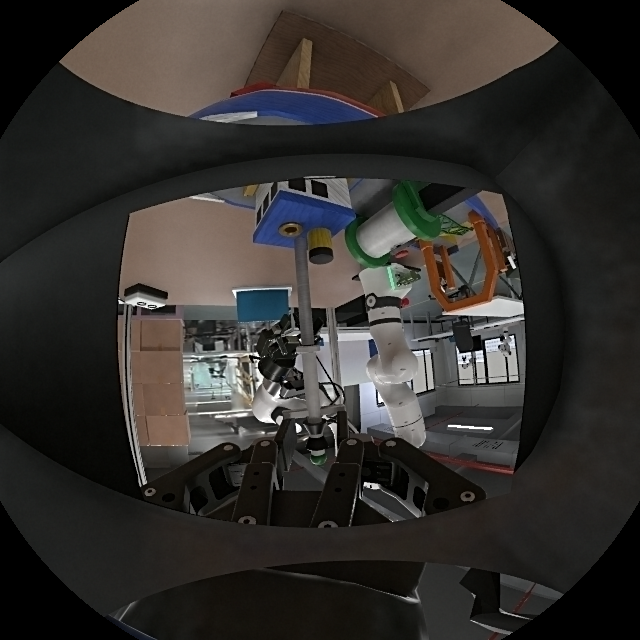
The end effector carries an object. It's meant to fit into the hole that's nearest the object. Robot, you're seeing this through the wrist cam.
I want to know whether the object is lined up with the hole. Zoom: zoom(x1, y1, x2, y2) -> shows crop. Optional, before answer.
zoom(250, 200, 350, 300)
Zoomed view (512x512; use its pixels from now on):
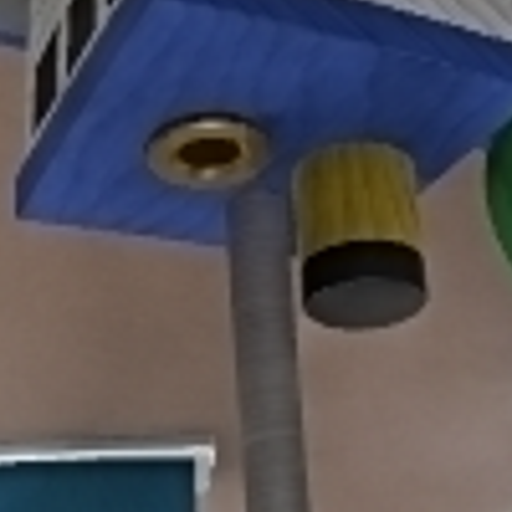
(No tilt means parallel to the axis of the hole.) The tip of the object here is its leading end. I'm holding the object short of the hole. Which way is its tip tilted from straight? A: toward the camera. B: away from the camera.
A
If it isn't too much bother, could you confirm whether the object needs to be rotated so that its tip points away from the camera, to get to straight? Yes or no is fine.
Yes
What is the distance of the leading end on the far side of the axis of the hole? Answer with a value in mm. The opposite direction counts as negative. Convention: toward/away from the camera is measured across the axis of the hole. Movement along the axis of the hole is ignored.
0.2
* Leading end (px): (254, 190)
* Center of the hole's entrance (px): (209, 158)
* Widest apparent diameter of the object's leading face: 57 px
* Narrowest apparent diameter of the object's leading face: 22 px
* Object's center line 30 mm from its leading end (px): (270, 410)
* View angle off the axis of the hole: 59 degrees
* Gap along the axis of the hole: 5.4 mm
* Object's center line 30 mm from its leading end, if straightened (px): (268, 403)
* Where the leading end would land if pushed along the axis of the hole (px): (252, 156)
